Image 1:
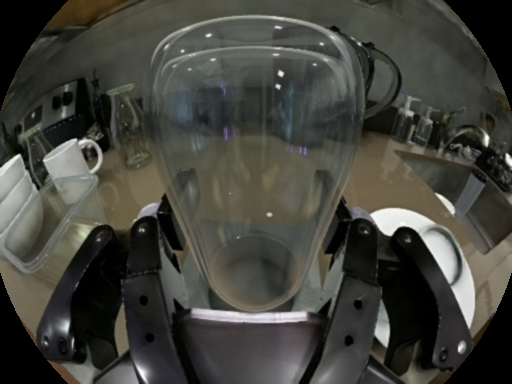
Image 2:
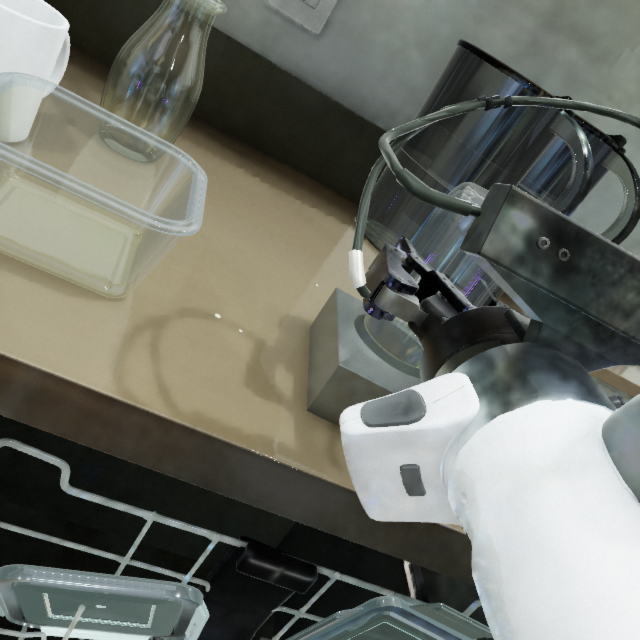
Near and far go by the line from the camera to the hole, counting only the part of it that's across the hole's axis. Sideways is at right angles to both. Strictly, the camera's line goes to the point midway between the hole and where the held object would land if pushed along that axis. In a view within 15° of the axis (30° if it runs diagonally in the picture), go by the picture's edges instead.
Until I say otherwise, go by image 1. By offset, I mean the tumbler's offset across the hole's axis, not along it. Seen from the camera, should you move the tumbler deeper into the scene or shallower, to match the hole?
Shallower
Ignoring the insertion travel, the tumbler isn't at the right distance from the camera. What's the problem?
It's too far from the camera.
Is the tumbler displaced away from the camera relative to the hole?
Yes
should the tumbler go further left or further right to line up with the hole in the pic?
further left
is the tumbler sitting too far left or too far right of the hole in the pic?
too far right
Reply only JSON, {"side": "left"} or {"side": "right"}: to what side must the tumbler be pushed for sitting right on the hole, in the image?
{"side": "left"}
